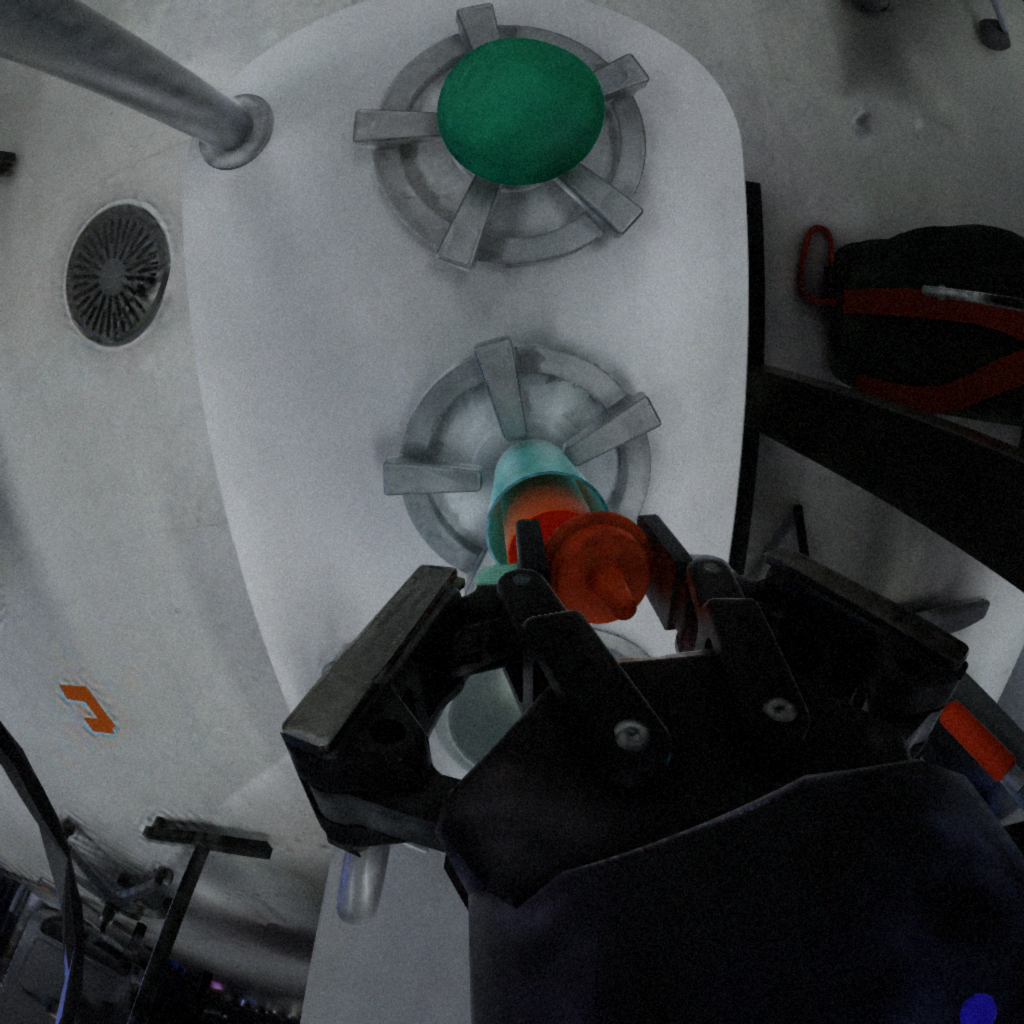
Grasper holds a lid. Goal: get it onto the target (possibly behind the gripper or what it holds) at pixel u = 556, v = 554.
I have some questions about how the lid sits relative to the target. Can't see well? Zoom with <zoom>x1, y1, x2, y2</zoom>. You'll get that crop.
<zoom>400, 370, 720, 690</zoom>
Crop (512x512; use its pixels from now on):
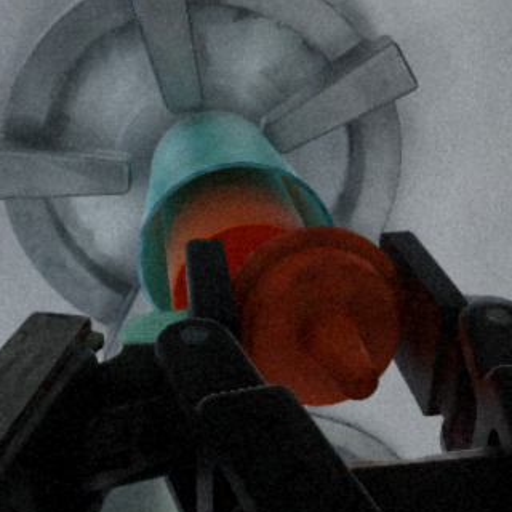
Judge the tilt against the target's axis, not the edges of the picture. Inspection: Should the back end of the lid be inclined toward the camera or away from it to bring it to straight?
The back end should be inclined 6° away from the camera.
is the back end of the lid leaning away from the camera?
no
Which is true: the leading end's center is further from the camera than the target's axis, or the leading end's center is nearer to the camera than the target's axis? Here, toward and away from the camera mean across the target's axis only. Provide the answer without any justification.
nearer
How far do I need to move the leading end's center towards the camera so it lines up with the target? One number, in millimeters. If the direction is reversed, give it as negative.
-6
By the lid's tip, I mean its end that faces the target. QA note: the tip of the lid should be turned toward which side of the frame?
Right
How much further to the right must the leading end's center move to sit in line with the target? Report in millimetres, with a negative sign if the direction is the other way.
-11
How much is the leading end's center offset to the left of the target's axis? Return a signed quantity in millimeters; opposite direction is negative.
-11
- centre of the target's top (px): [250, 294]
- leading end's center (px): [313, 315]
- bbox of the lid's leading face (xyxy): [220, 225, 401, 399]
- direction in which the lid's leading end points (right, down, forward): [-0.11, -0.26, 0.96]
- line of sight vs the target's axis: 28°
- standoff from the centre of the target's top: 27 mm
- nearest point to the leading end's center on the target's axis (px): [267, 359]
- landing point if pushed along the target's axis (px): [289, 255]
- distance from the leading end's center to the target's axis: 12 mm
